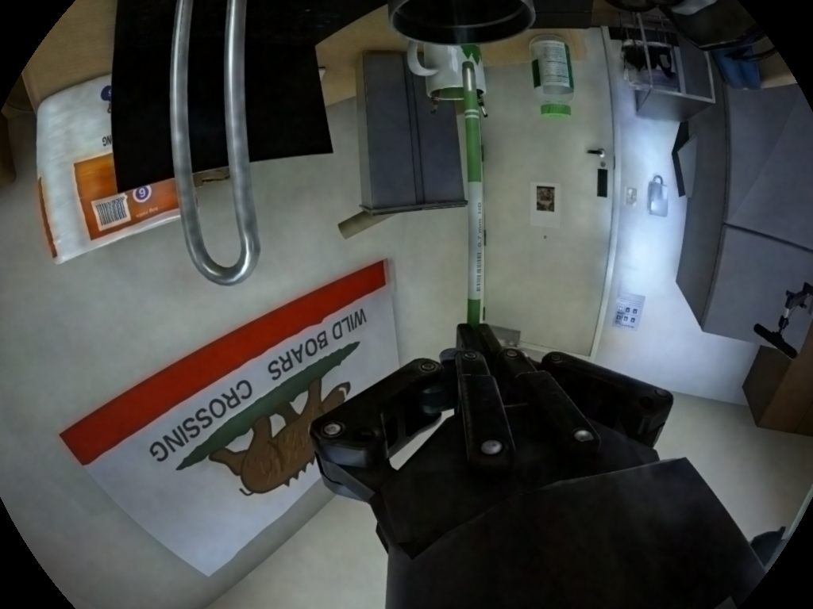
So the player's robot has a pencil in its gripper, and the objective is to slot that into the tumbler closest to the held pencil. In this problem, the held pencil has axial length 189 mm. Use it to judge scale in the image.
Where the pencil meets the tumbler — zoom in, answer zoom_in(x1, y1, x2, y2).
zoom_in(260, 0, 550, 290)
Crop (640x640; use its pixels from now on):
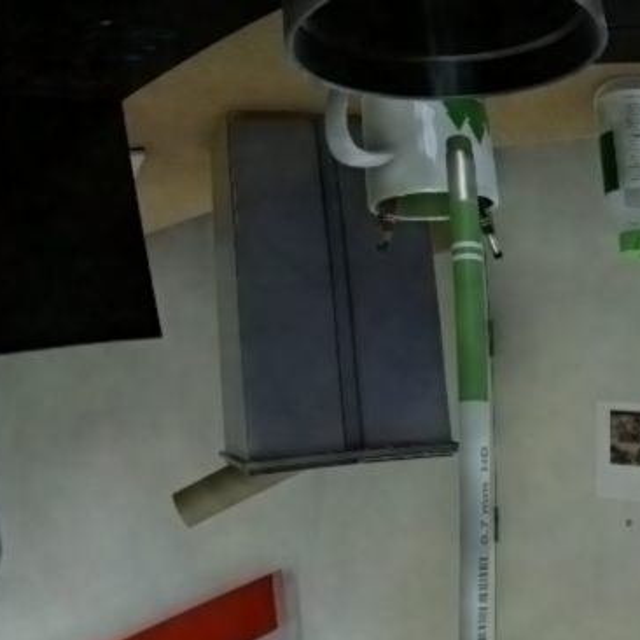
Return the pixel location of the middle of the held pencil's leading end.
[458, 138]
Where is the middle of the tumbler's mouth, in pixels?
[447, 46]
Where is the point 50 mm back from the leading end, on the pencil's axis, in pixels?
[470, 326]
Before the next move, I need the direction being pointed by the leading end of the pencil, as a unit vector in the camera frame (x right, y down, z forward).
[-0.03, -0.96, -0.27]
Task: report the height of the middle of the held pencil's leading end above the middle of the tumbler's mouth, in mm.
28.0 mm
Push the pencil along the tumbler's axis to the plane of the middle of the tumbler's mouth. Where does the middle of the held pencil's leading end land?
[447, 43]
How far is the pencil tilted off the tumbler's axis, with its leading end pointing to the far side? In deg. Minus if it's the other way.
9.0
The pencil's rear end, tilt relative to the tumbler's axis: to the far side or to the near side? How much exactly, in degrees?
Near side, 9.0 deg
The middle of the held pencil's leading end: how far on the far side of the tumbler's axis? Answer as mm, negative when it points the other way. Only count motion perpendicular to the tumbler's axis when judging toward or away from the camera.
-1.5
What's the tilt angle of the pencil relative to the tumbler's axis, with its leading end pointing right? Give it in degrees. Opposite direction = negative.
0.7
